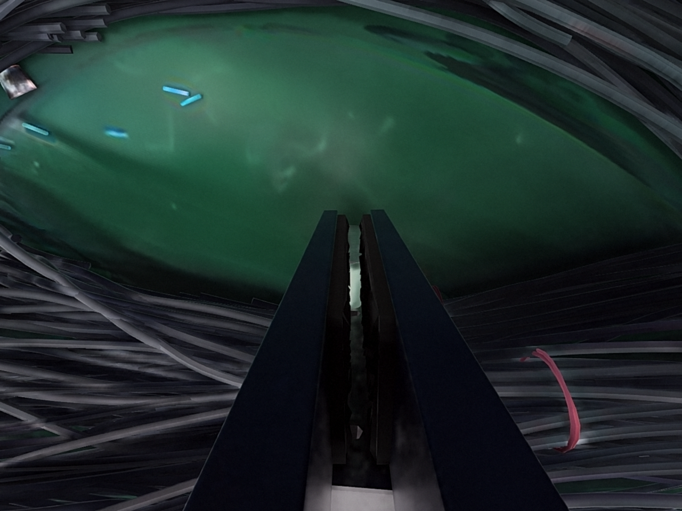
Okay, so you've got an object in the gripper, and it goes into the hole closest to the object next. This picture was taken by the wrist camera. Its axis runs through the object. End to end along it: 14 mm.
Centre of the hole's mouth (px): [351, 313]
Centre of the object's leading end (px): [354, 309]

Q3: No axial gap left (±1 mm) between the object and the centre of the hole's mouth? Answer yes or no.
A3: Yes
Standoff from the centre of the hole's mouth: 0.1 mm
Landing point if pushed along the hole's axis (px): [354, 310]
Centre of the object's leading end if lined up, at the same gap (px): [351, 313]

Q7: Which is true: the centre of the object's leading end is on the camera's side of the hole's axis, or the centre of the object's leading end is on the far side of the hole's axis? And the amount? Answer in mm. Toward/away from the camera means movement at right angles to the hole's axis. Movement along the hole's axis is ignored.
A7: Far side, 2.0 mm

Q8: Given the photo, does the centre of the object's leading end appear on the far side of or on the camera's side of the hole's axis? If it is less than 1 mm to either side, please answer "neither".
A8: Far side
